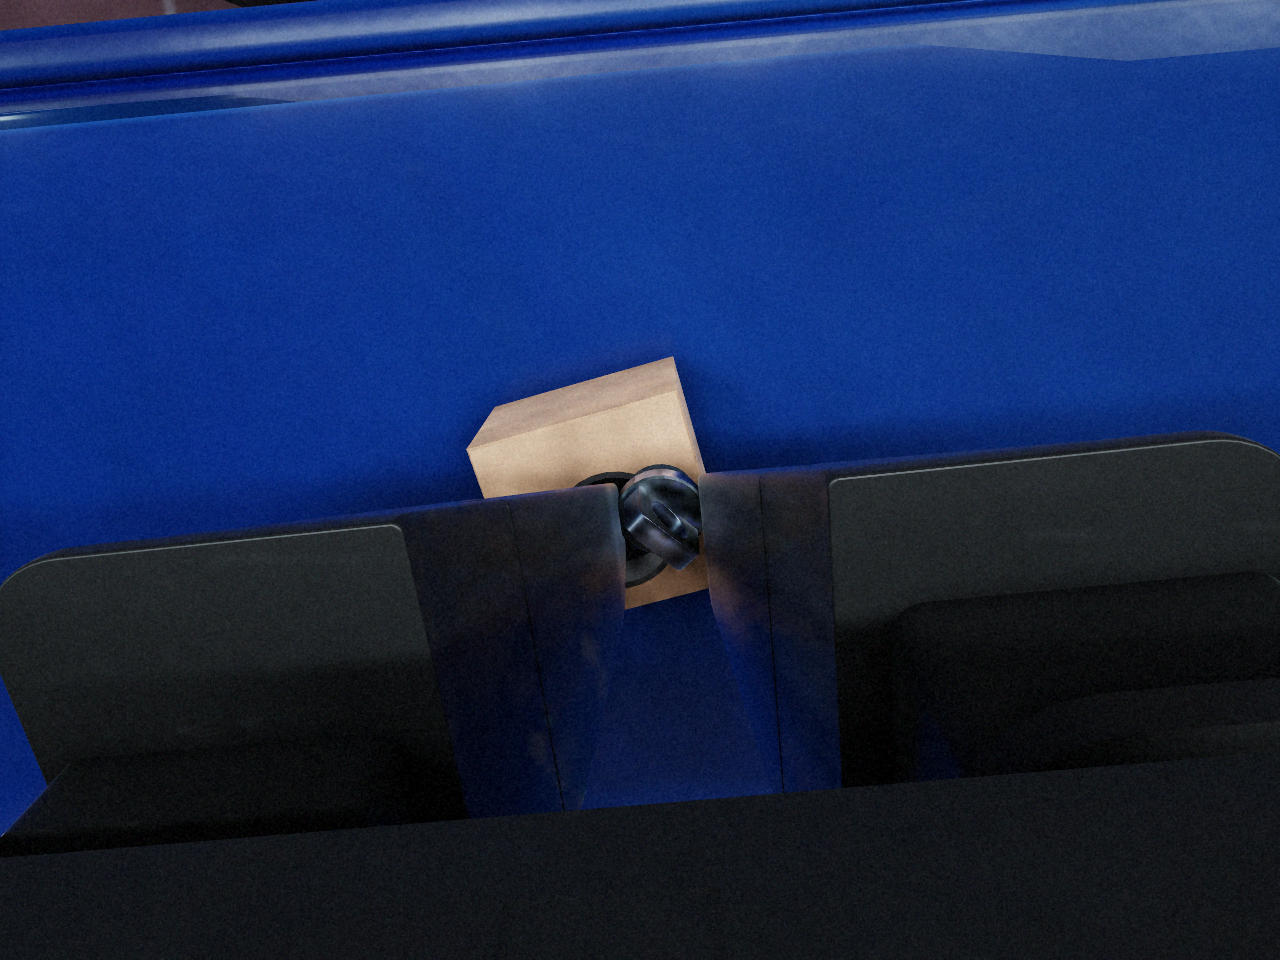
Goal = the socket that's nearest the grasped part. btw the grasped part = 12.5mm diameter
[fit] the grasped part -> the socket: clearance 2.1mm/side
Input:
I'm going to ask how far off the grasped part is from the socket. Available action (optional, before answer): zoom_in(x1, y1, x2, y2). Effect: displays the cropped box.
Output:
zoom_in(470, 260, 870, 660)
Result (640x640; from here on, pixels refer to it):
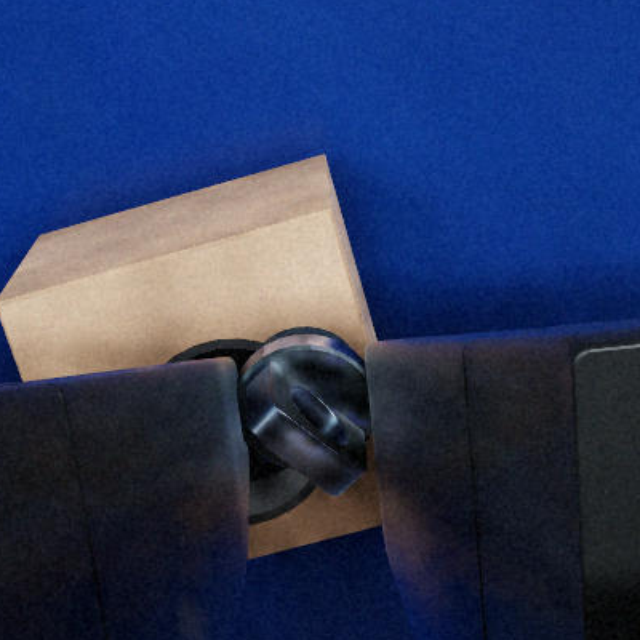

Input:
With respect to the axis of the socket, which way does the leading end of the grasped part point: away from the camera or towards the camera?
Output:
Towards

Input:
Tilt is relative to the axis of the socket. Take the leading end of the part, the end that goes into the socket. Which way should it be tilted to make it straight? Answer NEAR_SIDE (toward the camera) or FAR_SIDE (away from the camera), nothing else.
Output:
FAR_SIDE

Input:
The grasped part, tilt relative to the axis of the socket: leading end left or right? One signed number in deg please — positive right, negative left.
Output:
-1

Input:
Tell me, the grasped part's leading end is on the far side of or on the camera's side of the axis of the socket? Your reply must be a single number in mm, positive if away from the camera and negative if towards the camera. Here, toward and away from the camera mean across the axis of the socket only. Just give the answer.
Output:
-6.8
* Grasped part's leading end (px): [304, 375]
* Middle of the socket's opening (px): [234, 434]
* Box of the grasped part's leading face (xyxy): [248, 324, 360, 423]
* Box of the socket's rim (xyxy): [144, 349, 324, 516]
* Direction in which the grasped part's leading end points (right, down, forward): [0.00, -0.47, 0.88]
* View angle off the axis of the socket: 22 degrees
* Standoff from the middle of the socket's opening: 2.0 mm
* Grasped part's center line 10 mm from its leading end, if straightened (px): [305, 414]
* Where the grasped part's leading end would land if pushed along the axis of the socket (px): [304, 367]
